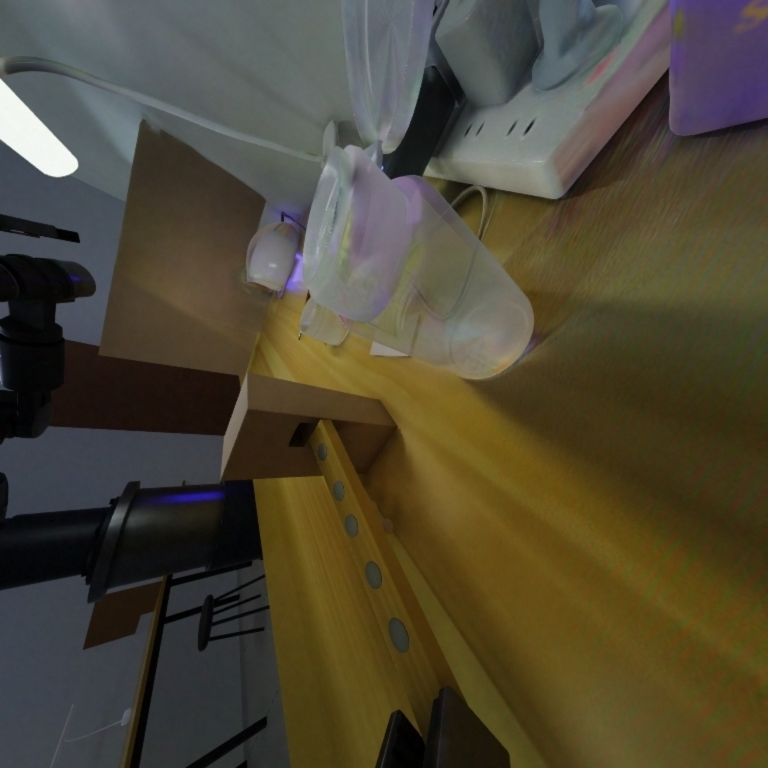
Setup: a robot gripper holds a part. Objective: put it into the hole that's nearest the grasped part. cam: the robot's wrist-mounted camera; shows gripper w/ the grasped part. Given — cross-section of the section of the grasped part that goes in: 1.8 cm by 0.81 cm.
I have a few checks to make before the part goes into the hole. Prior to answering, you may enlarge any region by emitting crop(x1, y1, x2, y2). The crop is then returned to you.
crop(210, 350, 390, 530)
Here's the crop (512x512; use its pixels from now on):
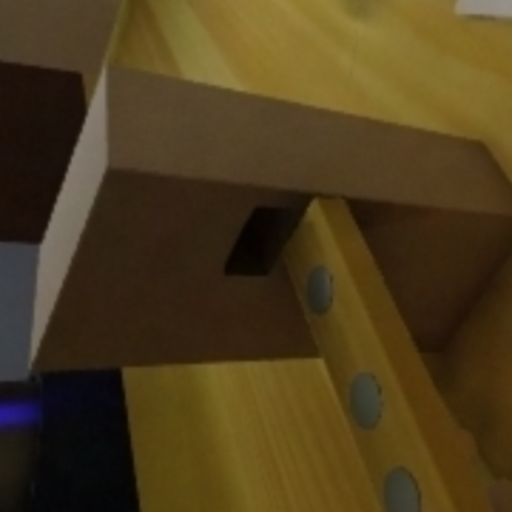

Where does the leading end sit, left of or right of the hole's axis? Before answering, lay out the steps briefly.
Leading end at (312,224), hole at (261,242)
Gap along the axis ≈ 3.0 mm
Pushed straight in, it lands at (309,215)
Its miss has a component of 53.4 px right
Scale that way ≈ 4.69 px/mm
Offset = 53.4 / 4.69 = 11.4 mm
Final answer: Right

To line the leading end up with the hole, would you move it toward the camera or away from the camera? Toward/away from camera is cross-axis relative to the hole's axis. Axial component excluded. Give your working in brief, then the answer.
Leading end at (312,224), hole at (261,242)
Gap along the axis ≈ 3.0 mm
Pushed straight in, it lands at (309,215)
Its miss has a component of 11.1 px toward the camera
Scale that way ≈ 3.03 px/mm
Offset = 11.1 / 3.03 = 3.7 mm
Final answer: Away

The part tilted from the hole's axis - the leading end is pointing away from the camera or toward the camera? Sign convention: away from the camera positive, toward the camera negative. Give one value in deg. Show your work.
Leading end at (312,224)
50 mm back along its center line: (402,435)
If it were straight, that would be at (379,429)
The difference has a component of 17.9 px away from the camera
At about 2.72 px/mm, that's 17.9 / 2.72 = 6.6 mm
Its tail end leans asin(6.6 / 50) = 8° that way, so its leading end points toward the camera
Final answer: -8

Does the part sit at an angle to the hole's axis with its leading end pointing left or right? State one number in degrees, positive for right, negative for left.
-4

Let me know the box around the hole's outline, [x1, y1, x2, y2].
[220, 205, 302, 276]

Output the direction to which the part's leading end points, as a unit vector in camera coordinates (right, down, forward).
[-0.49, -0.64, 0.59]
